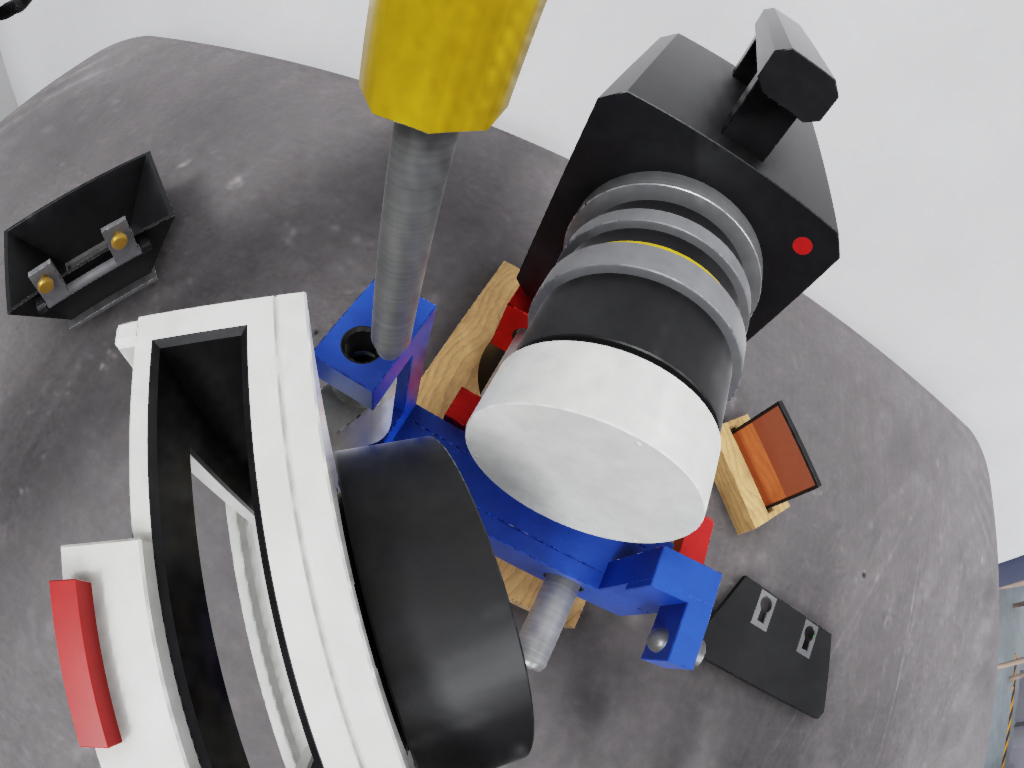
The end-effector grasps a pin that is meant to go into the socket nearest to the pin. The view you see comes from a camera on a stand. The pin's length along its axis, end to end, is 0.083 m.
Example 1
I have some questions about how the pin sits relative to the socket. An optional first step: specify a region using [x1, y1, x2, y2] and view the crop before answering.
[240, 180, 550, 490]
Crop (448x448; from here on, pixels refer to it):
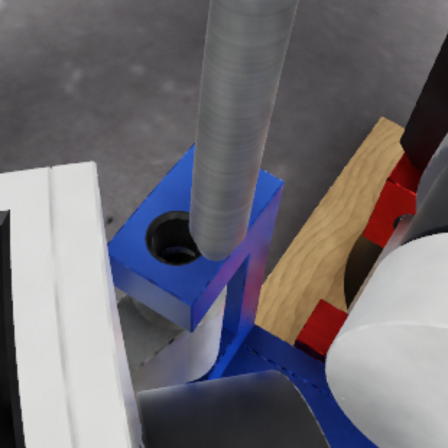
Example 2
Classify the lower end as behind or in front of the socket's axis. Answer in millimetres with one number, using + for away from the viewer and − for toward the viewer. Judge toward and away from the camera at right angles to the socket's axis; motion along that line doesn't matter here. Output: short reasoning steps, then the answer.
Lower end at (215, 247), socket at (176, 237)
Gap along the axis ≈ 11.6 mm
Pushed straight in, it lands at (211, 290)
Its miss has a component of 51.3 px toward the viewer
Scale that way ≈ 6.13 px/mm
Offset = 51.3 / 6.13 = 8.4 mm
Final answer: -8.4
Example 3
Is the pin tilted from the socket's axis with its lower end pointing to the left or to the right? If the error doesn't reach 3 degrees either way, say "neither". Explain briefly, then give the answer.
Lower end at (215, 247)
30 mm back along its center line: (239, 80)
If it were straight, that would be at (235, 76)
The difference has a component of 4.5 px to the right
At about 11.04 px/mm, that's 4.5 / 11.04 = 0.4 mm
Its upper end leans asin(0.4 / 30) = 1° that way, so its lower end points to the left
Final answer: neither
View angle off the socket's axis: 32 degrees
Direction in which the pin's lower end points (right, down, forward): [-0.28, 0.44, 0.85]
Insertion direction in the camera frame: [-0.27, 0.46, 0.85]
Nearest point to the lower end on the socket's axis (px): (177, 191)
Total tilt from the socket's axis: 1 degree
